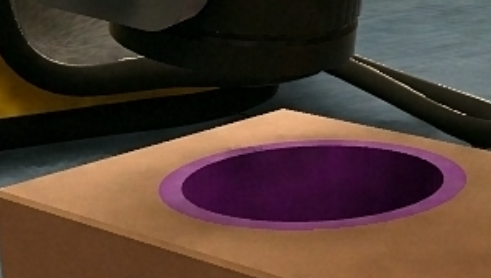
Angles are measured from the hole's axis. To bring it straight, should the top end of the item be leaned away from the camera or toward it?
Lean it 5.6 degrees away from the camera.

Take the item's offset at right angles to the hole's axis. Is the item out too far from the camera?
Yes

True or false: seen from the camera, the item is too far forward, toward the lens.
False

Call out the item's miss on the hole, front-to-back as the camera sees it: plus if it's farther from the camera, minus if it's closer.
+5.4 mm

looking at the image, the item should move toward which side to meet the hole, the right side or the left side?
the right side

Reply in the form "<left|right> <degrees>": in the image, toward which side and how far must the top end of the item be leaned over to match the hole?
left 8.0
